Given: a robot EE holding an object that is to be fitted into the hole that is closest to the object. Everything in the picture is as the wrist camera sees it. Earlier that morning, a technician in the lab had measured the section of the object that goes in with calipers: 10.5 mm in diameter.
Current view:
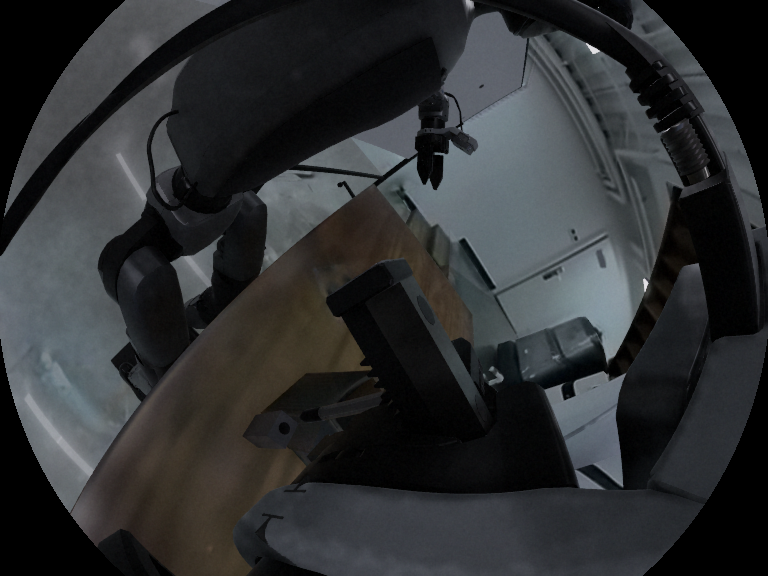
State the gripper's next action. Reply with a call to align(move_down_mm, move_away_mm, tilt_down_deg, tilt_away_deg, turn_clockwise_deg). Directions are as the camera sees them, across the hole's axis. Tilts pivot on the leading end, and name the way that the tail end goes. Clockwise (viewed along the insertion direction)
align(7.5, 2.6, 0, 1, 0)
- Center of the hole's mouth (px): (284, 428)
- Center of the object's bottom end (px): (300, 417)
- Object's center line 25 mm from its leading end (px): (318, 414)
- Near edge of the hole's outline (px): (278, 429)
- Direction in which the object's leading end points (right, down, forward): [-0.74, 0.44, 0.51]
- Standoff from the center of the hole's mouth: 33.9 mm
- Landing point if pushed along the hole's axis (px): (280, 420)
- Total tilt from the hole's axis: 1°
